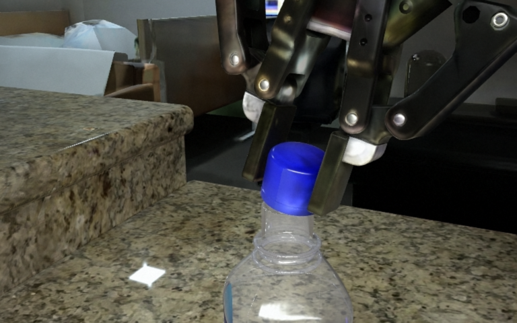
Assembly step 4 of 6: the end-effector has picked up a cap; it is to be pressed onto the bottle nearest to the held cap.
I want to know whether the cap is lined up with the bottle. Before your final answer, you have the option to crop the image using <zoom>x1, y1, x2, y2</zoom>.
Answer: <zoom>240, 130, 350, 240</zoom>
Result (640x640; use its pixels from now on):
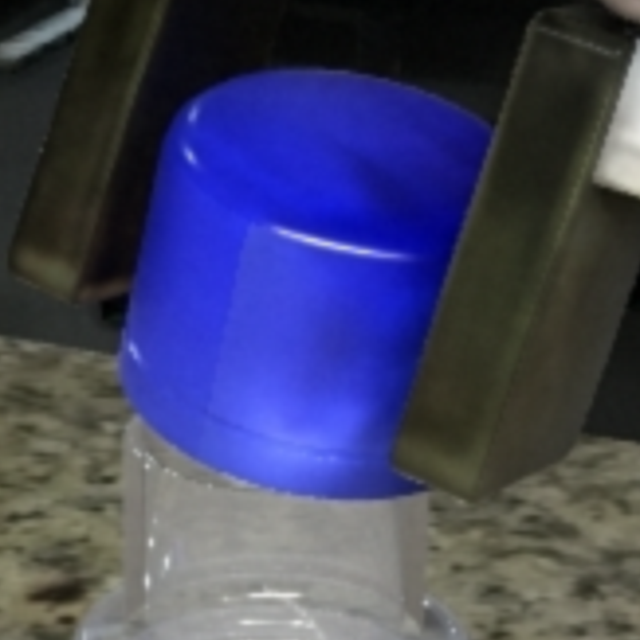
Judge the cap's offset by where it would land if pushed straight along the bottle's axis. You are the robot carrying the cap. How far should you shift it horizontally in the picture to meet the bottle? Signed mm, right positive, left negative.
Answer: -2.2 mm
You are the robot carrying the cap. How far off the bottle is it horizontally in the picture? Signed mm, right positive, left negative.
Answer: +2.2 mm
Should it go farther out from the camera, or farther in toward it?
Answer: Farther out from the camera, 1.5 mm.
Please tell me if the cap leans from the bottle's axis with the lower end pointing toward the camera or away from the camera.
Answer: Away
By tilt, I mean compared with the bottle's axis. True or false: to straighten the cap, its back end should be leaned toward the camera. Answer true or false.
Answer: false
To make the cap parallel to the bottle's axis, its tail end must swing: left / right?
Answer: Left
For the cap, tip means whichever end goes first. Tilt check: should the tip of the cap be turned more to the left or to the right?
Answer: right
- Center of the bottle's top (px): (276, 436)
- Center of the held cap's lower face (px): (304, 392)
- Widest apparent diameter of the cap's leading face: 379 px
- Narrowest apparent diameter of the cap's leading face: 197 px
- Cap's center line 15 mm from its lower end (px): (339, 235)
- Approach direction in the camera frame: [0.00, 0.95, 0.31]
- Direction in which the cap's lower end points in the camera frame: [-0.15, 0.87, 0.48]
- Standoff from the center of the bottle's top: 4.6 mm
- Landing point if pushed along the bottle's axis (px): (303, 444)
